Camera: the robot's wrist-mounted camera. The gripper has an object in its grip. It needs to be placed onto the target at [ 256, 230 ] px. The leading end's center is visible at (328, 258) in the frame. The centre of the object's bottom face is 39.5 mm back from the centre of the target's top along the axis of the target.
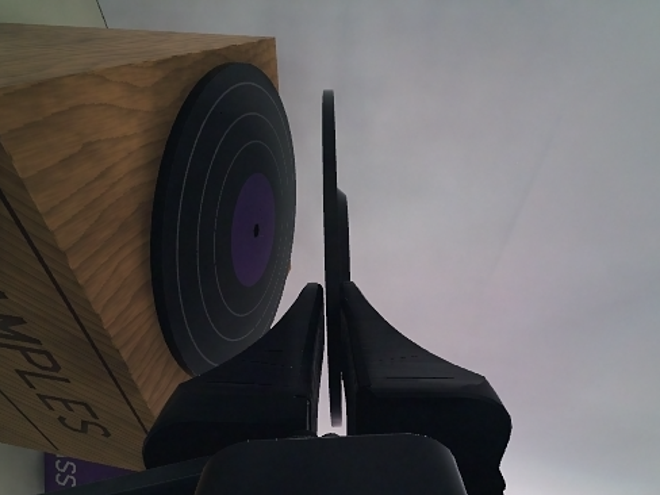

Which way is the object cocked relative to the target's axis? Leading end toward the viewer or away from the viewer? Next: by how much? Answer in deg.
8° toward

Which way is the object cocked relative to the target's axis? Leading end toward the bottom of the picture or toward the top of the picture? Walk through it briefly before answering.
Leading end at (328, 258)
10 mm back along its center line: (348, 258)
If it were straight, that would be at (348, 261)
The difference has a component of 2.9 px toward the top of the picture
At about 2.02 px/mm, that's 2.9 / 2.02 = 1.4 mm
Its tail end leans asin(1.4 / 10) = 8° that way, so its leading end points toward the bottom of the picture
So: Down

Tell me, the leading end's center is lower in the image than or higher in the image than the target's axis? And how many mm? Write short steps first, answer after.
Leading end at (328, 258), target at (256, 230)
Gap along the axis ≈ 39.5 mm
Pushed straight on, it lands at (252, 249)
Its miss has a component of 18.9 px toward the bottom of the picture
Scale that way ≈ 1.95 px/mm
Offset = 18.9 / 1.95 = 9.7 mm
So: 9.7 mm lower

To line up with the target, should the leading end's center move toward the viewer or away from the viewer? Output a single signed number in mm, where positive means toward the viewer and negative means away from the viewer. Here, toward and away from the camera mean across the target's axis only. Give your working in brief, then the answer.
Leading end at (328, 258), target at (256, 230)
Gap along the axis ≈ 39.5 mm
Pushed straight on, it lands at (252, 249)
Its miss has a component of 1.8 px toward the viewer
Scale that way ≈ 0.73 px/mm
Offset = 1.8 / 0.73 = 2.5 mm
So: -2.5
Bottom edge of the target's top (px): (239, 374)
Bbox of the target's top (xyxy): [161, 63, 296, 383]
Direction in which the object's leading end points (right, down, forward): [-1.00, 0.03, -0.02]
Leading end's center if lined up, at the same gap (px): (331, 239)
